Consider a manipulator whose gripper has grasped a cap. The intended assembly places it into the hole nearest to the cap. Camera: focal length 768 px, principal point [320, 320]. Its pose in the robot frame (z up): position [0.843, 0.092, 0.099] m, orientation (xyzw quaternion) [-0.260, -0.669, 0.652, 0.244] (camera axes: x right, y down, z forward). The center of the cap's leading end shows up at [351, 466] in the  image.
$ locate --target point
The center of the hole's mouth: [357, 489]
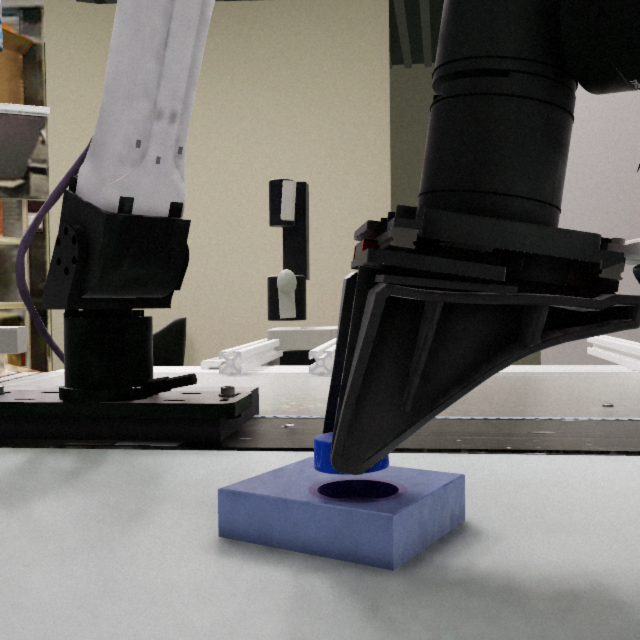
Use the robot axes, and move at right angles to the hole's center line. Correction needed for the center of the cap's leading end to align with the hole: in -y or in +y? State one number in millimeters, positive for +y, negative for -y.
1.4
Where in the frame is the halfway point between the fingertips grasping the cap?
[361, 462]
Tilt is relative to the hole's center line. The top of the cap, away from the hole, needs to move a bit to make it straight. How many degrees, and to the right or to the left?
2° to the right
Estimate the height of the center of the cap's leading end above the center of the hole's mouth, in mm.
9.6 mm
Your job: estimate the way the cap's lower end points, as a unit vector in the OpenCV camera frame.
[0.05, 1.00, 0.02]
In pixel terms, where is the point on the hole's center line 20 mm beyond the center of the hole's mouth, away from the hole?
[357, 440]
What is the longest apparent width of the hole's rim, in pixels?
81 px
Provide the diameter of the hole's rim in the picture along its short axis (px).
20 px
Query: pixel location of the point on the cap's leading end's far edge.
[351, 458]
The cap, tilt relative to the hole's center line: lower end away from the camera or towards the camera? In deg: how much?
0 degrees
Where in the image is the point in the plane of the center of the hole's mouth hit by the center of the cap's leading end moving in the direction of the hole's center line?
[352, 489]
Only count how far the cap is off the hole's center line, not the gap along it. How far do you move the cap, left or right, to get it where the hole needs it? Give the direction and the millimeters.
2.4 mm right
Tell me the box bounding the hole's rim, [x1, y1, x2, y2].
[317, 479, 398, 500]
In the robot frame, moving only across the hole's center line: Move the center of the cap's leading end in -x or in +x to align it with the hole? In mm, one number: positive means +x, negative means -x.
-1.9
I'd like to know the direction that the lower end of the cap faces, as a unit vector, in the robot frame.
[-0.02, 0.03, -1.00]
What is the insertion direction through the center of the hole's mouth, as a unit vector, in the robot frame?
[0.00, 0.00, -1.00]
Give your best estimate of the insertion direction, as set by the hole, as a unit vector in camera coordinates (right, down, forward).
[0.01, 1.00, 0.03]
